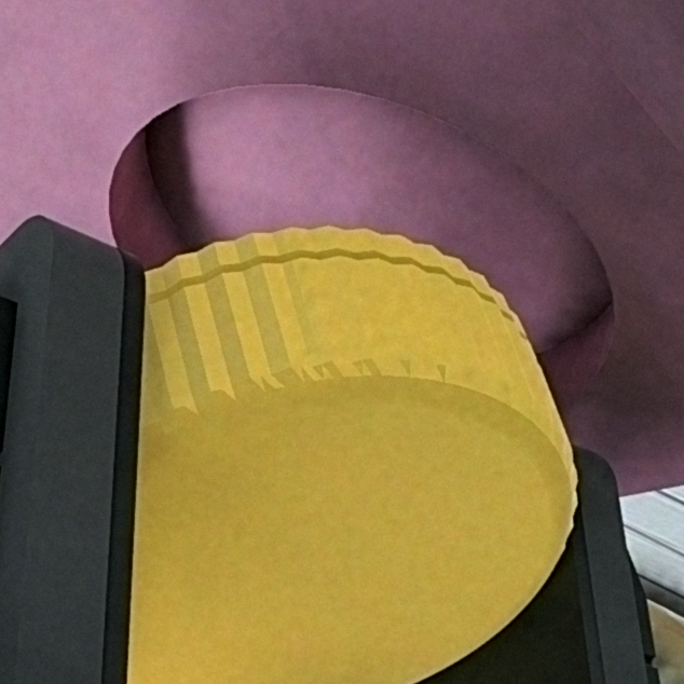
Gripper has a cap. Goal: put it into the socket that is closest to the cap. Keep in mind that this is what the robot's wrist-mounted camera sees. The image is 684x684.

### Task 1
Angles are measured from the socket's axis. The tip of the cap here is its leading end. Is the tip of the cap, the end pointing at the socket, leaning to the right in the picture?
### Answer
No
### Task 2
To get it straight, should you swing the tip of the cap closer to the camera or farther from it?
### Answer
closer
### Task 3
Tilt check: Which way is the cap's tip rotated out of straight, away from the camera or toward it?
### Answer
The tip is rotated 19° away from the camera.
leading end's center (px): (279, 434)
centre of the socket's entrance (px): (353, 284)
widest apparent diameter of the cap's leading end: 528 px
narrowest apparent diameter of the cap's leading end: 359 px
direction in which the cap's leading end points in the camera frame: [-0.21, -0.71, 0.67]
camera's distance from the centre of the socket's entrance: 11.4 cm
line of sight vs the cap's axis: 47°
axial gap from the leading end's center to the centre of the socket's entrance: 1.55 cm
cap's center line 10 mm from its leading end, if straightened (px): (237, 546)
